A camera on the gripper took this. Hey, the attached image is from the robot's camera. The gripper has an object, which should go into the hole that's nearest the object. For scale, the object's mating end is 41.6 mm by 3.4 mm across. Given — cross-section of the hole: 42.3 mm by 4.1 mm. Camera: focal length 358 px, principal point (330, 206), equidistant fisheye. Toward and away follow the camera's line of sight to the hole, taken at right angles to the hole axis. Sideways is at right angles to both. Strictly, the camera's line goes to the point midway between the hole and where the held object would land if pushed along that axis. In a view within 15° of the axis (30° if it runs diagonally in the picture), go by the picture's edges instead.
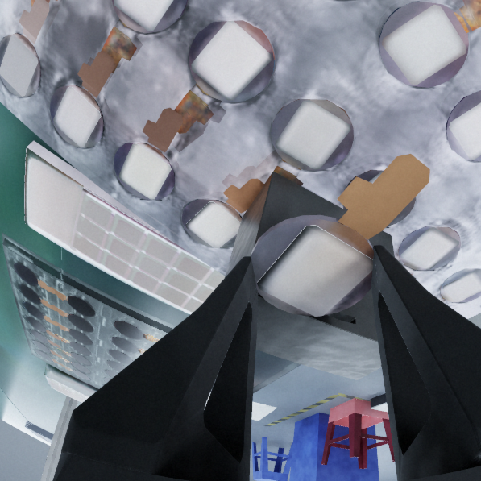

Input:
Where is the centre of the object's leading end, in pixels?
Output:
(280, 307)
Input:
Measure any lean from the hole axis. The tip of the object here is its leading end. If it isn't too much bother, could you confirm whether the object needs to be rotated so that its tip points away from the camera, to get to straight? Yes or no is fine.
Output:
Yes
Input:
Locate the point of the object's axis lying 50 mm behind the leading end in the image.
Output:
(370, 209)
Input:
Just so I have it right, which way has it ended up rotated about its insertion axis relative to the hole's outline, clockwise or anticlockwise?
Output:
Clockwise
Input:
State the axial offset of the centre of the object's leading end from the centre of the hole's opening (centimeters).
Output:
0.67 cm
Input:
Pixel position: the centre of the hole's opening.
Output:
(314, 305)
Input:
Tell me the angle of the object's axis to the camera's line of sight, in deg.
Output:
48.1 deg
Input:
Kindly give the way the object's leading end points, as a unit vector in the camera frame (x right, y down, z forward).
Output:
[-0.58, 0.70, 0.41]
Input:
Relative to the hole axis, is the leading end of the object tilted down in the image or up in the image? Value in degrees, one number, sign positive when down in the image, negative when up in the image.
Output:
2.5
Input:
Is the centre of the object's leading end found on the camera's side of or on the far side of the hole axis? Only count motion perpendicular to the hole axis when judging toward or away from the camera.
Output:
camera's side
